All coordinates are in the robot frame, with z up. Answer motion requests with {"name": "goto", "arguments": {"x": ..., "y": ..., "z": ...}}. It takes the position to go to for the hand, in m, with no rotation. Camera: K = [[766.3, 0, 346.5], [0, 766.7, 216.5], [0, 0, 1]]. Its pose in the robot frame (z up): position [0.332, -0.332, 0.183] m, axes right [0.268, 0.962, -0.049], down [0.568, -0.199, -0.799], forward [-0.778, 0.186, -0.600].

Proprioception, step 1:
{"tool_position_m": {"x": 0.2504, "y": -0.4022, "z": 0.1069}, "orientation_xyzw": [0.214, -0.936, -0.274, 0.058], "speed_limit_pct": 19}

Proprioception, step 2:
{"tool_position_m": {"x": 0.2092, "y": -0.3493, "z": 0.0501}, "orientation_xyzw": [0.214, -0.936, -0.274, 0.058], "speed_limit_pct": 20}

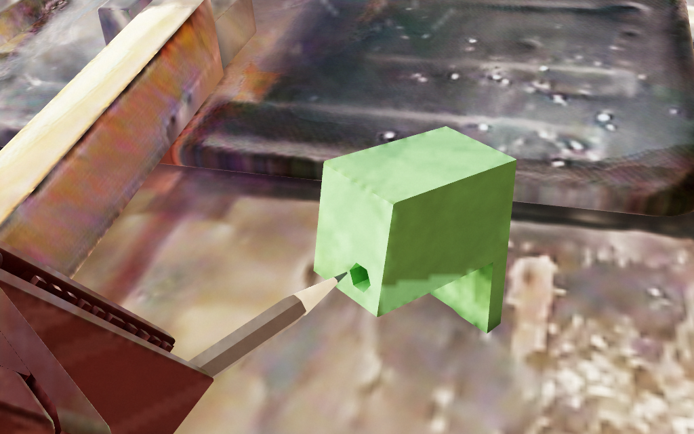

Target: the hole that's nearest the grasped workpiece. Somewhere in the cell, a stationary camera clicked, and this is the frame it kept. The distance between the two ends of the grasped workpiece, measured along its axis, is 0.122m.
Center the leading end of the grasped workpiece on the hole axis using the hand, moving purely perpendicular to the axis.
{"name": "goto", "arguments": {"x": 0.2109, "y": -0.3488, "z": 0.0484}}
